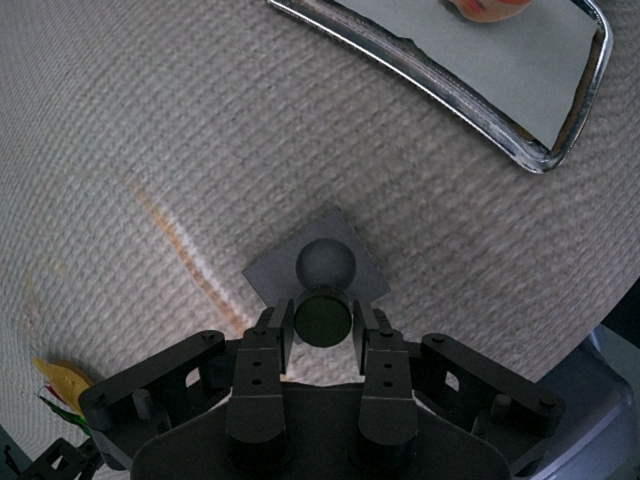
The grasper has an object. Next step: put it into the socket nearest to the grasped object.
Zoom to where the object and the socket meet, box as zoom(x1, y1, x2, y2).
zoom(240, 230, 450, 440)
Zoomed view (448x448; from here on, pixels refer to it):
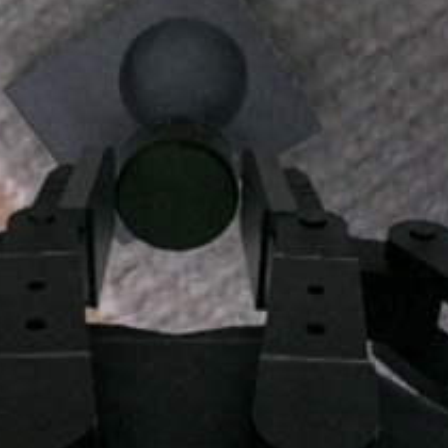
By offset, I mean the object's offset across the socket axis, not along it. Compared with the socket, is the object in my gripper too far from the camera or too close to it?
It's too far from the camera.
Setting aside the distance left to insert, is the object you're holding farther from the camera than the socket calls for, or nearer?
Farther
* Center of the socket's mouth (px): (183, 81)
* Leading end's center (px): (177, 169)
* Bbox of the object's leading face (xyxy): [117, 112, 238, 222]
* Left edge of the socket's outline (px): (118, 77)
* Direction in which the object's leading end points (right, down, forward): [0.02, -0.20, 0.98]
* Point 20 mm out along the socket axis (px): (182, 104)
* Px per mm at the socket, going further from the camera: 3.5
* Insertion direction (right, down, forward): [0.03, -0.20, 0.98]
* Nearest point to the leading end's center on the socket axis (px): (182, 98)
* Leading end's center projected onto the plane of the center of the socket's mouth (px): (178, 147)
